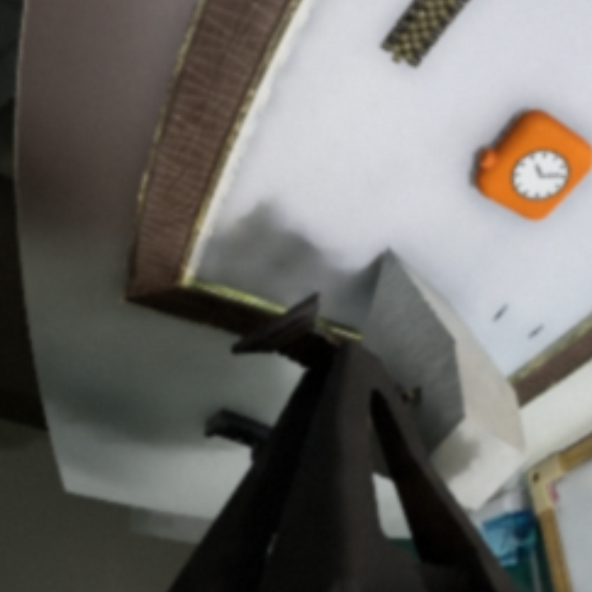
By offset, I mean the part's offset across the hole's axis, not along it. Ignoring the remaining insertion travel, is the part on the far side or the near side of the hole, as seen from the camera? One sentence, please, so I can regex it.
It is on the near side.
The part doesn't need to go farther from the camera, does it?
Yes, it does.
